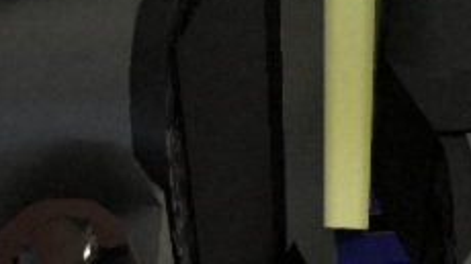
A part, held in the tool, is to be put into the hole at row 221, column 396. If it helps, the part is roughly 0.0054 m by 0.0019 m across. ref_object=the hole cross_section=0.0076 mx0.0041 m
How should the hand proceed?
Tilt the part's back end 3° left and 13° to the far side, pivoting on its leading end. Roll it 5° counterclockwise, as seen from its back end. Shift the part 6.2 mm right and 1.4 mm to the far side. Then guide it straight in.
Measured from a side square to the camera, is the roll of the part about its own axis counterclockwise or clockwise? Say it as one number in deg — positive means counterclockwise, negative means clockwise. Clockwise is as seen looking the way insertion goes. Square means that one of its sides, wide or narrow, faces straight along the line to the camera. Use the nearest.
-1
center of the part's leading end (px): [346, 222]
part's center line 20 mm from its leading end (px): [348, 100]
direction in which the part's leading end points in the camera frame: [0.01, 0.82, 0.57]
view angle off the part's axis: 43°
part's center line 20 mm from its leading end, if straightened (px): [339, 78]
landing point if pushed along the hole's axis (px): [347, 230]
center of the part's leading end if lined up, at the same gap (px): [396, 214]
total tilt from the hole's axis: 13°
